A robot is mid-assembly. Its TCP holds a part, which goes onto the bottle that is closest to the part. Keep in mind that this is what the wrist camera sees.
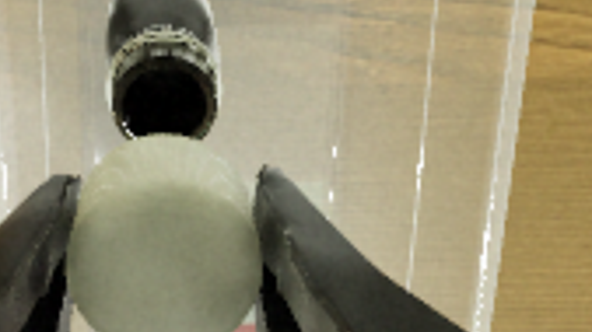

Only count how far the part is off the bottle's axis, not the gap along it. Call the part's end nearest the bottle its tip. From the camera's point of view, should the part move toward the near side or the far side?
Toward the near side.
